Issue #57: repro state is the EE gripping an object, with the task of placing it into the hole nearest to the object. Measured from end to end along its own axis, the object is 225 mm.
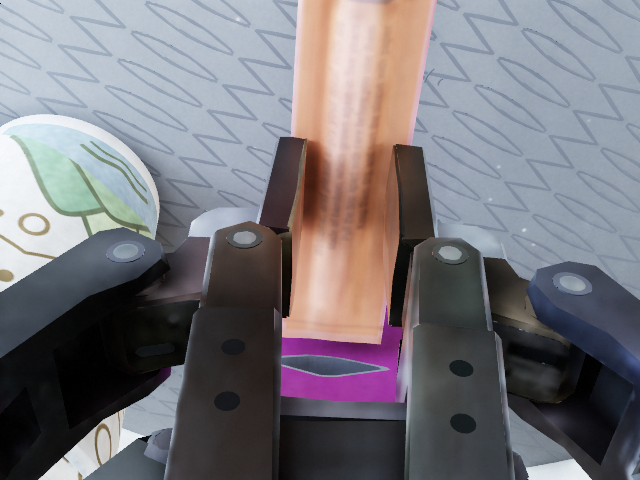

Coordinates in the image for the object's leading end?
[331, 340]
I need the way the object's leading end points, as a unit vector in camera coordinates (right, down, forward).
[-0.06, 0.80, 0.60]
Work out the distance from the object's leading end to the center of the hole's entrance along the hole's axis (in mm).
8 mm
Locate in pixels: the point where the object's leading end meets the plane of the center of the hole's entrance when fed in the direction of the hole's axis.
[328, 361]
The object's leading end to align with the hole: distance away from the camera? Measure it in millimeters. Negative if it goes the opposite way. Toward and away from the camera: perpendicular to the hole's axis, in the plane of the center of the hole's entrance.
-2
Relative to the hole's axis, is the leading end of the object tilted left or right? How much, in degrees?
Left, 0.1°
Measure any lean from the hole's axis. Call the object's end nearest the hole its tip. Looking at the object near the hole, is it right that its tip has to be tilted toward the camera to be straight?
No
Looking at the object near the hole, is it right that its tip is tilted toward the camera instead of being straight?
Yes
